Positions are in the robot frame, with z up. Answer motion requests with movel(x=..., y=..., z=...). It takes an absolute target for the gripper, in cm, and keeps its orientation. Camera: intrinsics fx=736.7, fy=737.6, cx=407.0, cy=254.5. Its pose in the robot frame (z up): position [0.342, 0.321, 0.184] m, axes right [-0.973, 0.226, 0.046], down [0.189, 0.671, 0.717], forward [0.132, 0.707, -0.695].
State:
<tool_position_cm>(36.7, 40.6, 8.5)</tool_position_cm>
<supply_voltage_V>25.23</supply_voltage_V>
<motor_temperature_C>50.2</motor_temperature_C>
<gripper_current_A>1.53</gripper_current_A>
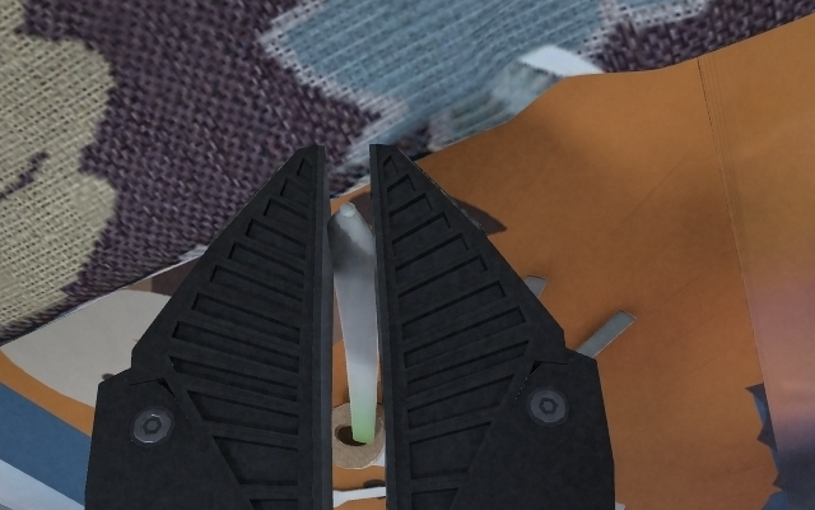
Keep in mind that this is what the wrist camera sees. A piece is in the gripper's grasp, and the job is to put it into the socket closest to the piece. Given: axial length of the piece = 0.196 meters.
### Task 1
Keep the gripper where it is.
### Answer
movel(x=36.7, y=40.6, z=8.5)
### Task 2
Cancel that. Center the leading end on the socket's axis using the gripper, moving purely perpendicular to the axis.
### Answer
movel(x=37.1, y=40.4, z=8.3)
